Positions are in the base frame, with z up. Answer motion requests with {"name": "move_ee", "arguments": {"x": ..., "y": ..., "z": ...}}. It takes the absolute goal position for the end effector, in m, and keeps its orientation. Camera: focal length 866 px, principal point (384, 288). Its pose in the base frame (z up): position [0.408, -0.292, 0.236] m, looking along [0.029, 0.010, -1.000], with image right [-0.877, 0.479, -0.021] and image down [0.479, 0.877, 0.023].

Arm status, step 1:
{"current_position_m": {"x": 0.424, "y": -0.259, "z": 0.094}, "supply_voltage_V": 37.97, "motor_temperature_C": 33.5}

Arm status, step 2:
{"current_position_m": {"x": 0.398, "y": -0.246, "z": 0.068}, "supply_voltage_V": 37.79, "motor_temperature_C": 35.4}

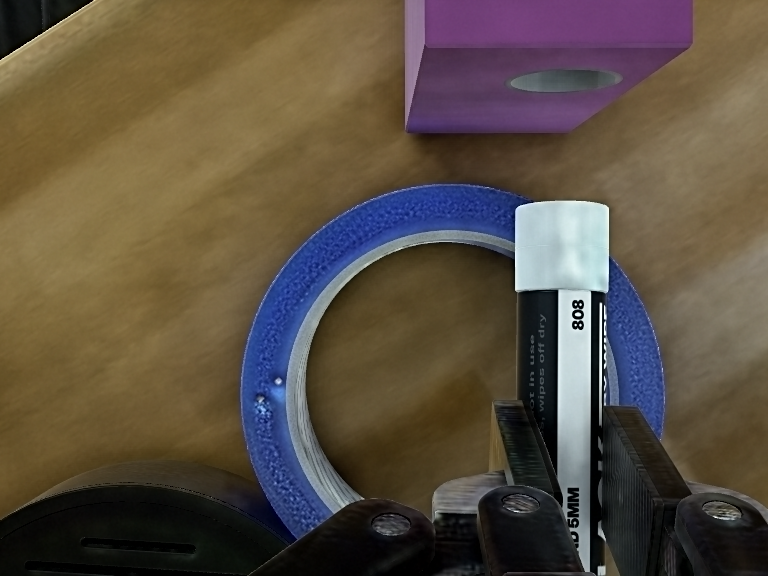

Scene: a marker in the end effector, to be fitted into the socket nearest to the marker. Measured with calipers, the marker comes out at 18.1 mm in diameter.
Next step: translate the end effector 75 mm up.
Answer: {"name": "move_ee", "arguments": {"x": 0.398, "y": -0.246, "z": 0.143}}

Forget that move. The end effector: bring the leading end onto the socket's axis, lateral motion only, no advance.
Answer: {"name": "move_ee", "arguments": {"x": 0.398, "y": -0.246, "z": 0.070}}

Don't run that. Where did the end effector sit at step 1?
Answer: {"x": 0.424, "y": -0.259, "z": 0.094}
